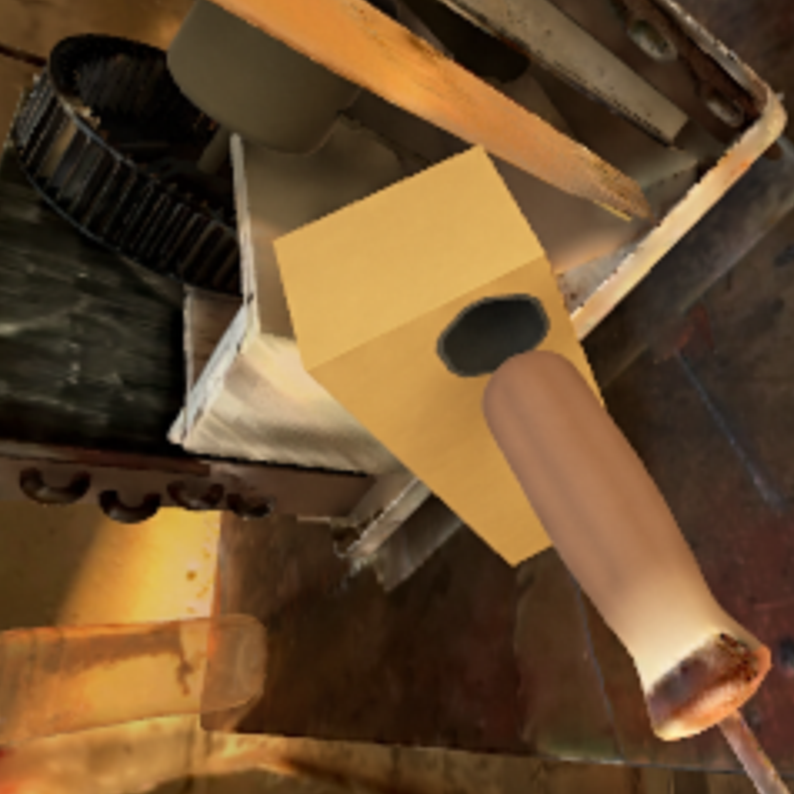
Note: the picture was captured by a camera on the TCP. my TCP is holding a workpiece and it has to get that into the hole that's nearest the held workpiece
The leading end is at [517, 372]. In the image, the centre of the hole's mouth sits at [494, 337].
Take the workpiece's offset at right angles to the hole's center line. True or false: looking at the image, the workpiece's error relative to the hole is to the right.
True

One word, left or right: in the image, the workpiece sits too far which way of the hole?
right

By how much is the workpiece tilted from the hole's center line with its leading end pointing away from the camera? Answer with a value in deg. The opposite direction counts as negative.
-6

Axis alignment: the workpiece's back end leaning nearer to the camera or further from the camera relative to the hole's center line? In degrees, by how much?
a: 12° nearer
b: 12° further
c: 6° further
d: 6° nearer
c

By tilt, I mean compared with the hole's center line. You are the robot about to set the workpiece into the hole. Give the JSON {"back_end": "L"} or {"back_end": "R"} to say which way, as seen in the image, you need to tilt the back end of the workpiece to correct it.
{"back_end": "L"}

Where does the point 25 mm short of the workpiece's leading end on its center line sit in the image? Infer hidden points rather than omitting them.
[558, 438]

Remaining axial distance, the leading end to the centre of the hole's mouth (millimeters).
16.4 mm

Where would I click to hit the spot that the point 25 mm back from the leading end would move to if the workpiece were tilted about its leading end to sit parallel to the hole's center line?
[549, 438]

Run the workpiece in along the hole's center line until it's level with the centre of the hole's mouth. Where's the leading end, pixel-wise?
[499, 333]
